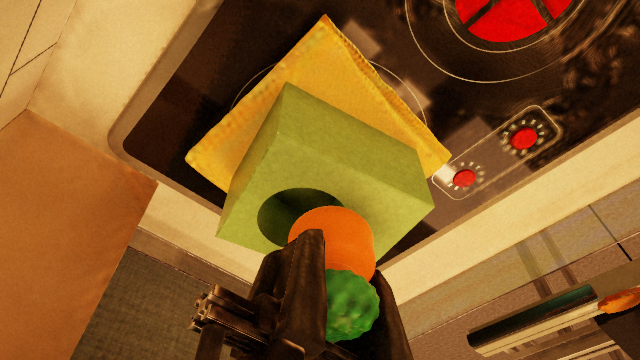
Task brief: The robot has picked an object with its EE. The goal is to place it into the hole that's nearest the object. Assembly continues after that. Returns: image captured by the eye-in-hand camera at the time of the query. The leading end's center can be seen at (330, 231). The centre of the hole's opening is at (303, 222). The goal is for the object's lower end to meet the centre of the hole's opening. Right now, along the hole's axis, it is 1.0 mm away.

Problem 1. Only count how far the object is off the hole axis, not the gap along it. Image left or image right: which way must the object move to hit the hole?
Image left
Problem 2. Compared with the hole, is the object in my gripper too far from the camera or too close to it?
It's too far from the camera.
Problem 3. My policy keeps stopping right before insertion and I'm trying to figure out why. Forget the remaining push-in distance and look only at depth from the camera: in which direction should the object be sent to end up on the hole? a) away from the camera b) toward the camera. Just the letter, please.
b
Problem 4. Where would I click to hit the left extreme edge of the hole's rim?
(257, 221)
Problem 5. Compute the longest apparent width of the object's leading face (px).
76 px
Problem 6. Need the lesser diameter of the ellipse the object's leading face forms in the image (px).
52 px
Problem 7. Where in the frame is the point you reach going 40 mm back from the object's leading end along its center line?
(332, 312)
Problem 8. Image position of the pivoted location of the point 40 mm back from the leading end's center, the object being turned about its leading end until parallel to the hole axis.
(331, 313)
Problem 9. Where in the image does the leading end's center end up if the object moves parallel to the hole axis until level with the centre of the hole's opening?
(330, 230)
